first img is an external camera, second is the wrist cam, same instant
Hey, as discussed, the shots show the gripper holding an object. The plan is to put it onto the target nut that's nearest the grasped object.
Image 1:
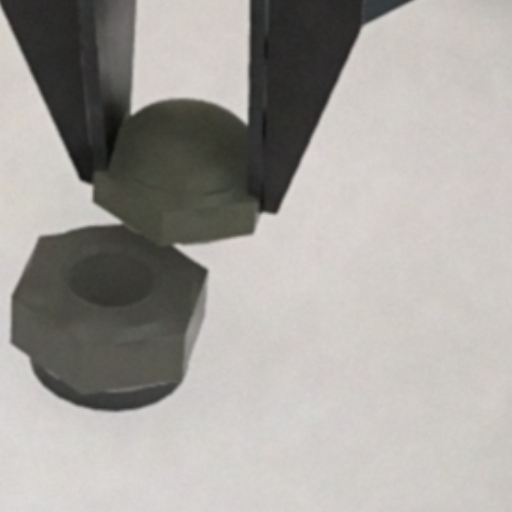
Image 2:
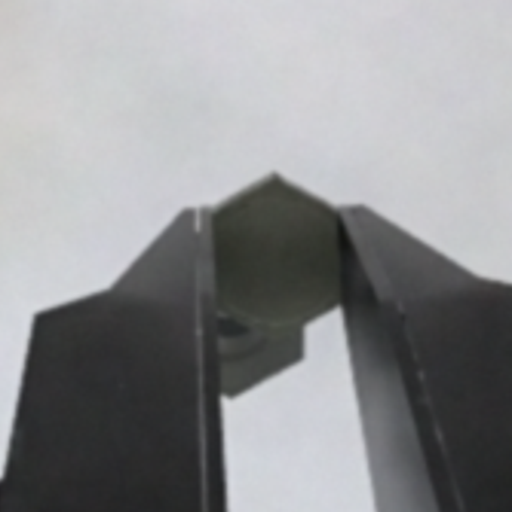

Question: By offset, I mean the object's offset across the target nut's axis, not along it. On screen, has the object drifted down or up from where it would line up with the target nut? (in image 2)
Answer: Up
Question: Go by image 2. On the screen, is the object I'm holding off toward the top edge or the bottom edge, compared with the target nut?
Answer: top
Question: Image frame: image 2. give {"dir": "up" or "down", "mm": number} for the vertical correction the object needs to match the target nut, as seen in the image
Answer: {"dir": "down", "mm": 7.4}
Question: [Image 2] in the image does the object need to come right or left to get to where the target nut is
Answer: left
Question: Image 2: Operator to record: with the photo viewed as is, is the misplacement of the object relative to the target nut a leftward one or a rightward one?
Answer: Rightward
